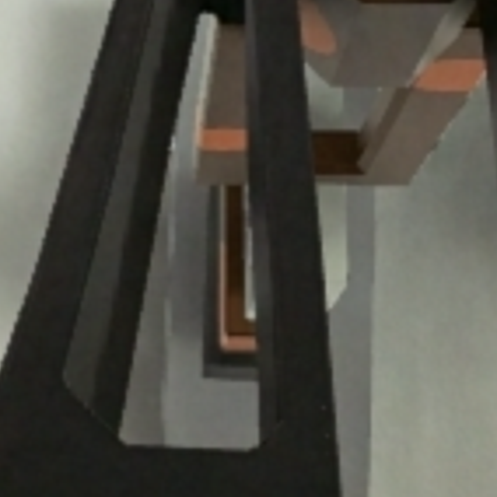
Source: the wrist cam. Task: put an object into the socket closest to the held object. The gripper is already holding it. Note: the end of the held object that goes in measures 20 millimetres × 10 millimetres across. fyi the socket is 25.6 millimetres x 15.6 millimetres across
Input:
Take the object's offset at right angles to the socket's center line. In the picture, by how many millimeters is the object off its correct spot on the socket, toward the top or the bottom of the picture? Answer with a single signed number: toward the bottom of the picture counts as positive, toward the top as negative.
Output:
-2 mm

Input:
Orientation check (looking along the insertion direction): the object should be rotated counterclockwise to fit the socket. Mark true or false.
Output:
False

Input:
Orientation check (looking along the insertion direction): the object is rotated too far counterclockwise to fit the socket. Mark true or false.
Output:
True

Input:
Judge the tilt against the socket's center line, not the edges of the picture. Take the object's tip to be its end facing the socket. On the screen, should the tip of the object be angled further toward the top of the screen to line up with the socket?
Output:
Yes

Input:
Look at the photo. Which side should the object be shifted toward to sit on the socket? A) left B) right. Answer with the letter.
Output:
B

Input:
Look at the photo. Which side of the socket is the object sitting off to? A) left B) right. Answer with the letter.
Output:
A

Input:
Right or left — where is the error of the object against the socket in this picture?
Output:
Left
